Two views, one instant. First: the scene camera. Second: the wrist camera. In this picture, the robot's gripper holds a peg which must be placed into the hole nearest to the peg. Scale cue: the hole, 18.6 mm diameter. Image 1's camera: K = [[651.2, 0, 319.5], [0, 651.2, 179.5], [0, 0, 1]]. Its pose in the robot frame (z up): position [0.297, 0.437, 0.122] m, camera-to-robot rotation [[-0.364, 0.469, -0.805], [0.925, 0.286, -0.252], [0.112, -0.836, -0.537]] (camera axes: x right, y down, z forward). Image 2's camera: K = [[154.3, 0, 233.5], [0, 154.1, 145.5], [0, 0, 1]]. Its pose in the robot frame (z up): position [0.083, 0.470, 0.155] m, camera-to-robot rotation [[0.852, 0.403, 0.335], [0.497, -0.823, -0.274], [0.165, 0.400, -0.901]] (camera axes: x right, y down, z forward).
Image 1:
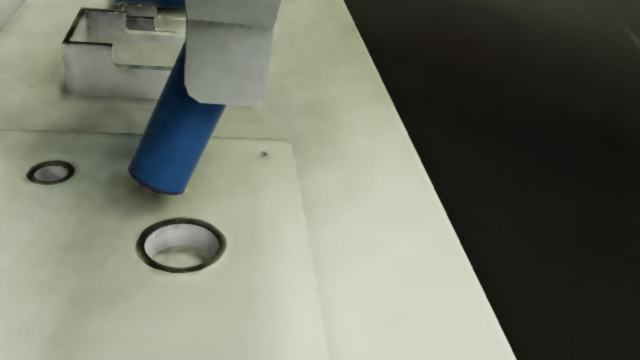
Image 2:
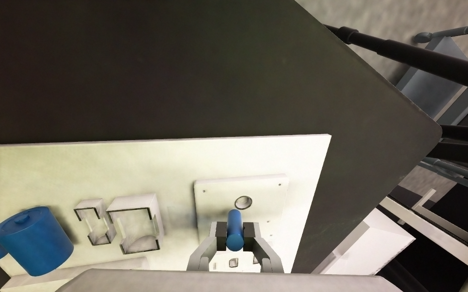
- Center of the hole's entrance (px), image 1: [181, 243]
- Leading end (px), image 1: [156, 179]
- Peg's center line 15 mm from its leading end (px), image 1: [179, 130]
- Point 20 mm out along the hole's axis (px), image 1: [181, 177]
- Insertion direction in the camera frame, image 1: [-0.11, 0.84, 0.54]
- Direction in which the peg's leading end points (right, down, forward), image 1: [-0.47, 0.83, 0.29]
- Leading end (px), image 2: [234, 215]
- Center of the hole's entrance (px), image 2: [243, 202]
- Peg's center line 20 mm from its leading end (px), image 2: [234, 224]
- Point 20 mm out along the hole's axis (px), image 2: [247, 216]
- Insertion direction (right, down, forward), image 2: [-0.17, -0.40, 0.90]
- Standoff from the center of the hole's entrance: 11.0 mm
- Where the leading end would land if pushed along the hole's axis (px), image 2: [232, 208]
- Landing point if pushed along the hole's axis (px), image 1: [157, 213]

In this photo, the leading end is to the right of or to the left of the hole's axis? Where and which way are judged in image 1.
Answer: Left

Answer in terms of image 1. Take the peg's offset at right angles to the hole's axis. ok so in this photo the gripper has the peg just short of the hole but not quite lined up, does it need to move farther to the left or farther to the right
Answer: farther to the right

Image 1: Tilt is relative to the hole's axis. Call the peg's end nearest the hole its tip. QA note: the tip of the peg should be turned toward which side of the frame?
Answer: Right

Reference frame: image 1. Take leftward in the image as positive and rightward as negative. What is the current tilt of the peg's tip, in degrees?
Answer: 24°

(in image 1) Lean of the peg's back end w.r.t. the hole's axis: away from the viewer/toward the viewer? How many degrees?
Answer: 8° away

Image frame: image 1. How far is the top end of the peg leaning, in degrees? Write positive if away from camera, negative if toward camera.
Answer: +8°

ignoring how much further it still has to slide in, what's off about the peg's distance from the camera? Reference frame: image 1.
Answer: it's too far

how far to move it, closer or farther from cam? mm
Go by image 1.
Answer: closer, 13.1 mm
